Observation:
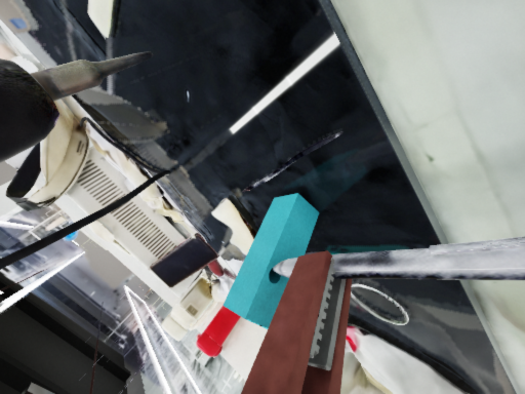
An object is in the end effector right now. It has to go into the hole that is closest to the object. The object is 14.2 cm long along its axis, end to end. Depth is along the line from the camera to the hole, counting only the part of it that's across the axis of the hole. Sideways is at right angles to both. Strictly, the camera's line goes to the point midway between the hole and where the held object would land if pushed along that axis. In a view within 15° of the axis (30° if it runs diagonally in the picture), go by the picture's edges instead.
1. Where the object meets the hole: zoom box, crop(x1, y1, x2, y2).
crop(210, 220, 320, 330)
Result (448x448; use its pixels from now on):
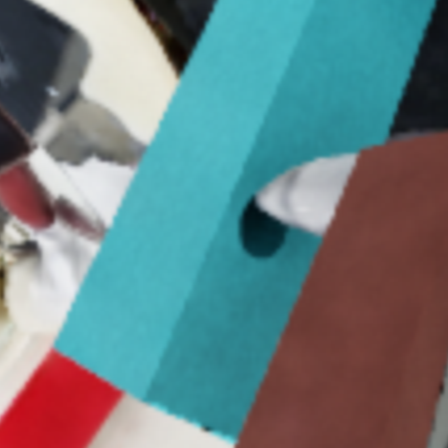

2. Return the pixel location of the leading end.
[259, 199]

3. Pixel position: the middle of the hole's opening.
[265, 223]

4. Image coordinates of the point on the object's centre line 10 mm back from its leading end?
[300, 197]

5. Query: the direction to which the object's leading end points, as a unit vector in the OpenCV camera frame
[-0.58, 0.28, 0.77]

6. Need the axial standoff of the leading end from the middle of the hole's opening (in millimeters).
2.7 mm

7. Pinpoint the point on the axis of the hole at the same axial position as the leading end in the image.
[275, 225]

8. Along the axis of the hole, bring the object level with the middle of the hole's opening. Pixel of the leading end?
[249, 196]

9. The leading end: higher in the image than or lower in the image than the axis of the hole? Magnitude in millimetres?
Higher, 3.4 mm

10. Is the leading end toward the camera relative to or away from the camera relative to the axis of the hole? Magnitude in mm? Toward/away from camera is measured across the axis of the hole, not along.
Toward, 4.4 mm

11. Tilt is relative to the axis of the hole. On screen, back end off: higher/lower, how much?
Higher, 9°

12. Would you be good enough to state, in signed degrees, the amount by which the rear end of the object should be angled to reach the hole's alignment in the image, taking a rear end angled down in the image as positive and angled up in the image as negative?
+9°
